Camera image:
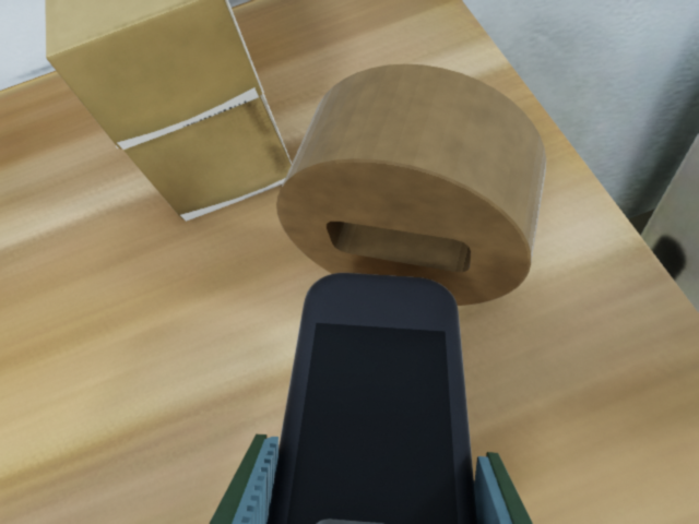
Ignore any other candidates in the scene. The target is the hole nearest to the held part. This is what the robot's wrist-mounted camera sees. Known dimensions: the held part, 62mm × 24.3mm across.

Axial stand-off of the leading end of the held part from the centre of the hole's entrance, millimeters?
21.3 mm
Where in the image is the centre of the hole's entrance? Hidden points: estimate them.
(396, 246)
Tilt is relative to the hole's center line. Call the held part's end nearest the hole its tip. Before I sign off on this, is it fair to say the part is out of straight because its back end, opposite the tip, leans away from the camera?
No
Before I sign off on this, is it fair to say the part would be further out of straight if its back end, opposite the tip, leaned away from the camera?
No
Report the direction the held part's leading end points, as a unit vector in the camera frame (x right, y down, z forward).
[0.07, -0.72, 0.69]
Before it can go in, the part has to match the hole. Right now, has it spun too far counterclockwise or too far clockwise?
clockwise
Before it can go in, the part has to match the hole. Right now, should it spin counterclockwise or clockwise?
counterclockwise
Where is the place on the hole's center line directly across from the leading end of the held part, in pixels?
(384, 288)
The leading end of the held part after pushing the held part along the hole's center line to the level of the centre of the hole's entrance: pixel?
(393, 246)
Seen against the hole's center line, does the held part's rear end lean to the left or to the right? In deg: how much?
right, 11.0 deg
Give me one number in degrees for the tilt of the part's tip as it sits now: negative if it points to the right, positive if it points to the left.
+11.0°
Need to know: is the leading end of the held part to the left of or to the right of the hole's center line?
left
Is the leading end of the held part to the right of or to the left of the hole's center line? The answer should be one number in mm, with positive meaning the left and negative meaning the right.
1.5
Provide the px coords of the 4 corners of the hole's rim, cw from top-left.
(322, 218), (471, 241), (469, 274), (334, 251)
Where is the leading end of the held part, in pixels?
(381, 287)
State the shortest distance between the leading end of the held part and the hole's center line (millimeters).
1.5 mm
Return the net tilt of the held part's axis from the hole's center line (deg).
20.0 deg
